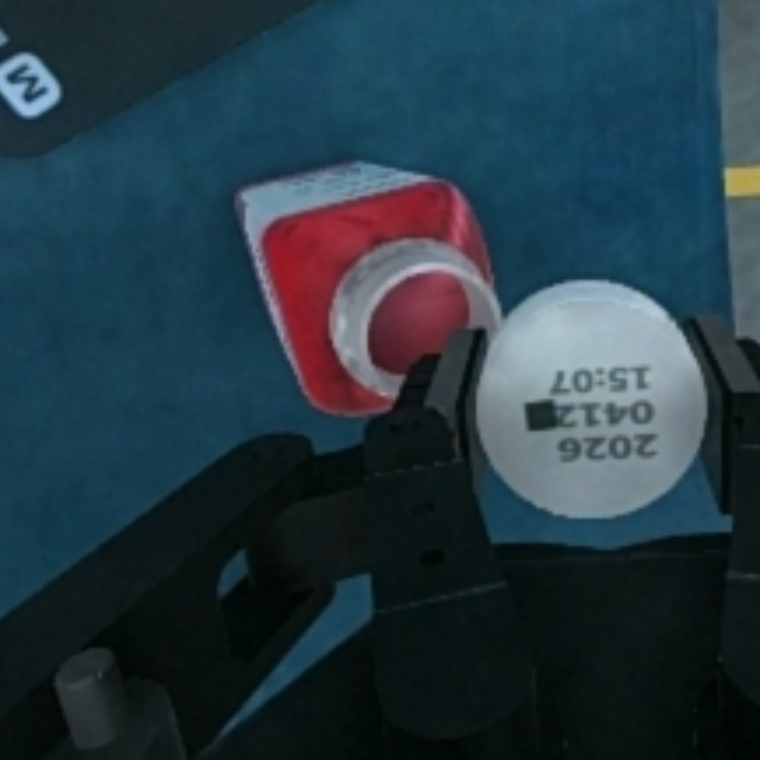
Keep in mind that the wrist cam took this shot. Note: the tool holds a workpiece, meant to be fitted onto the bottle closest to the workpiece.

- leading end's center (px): (588, 384)
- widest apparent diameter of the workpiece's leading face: 212 px
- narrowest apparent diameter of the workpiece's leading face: 203 px
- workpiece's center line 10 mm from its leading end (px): (590, 400)
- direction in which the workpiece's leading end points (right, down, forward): [0.00, -0.17, 0.99]
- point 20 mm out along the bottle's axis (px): (460, 358)
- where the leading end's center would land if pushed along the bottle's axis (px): (508, 333)
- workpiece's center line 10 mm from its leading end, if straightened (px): (613, 400)

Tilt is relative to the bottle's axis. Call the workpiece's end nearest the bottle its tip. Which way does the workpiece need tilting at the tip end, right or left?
Left
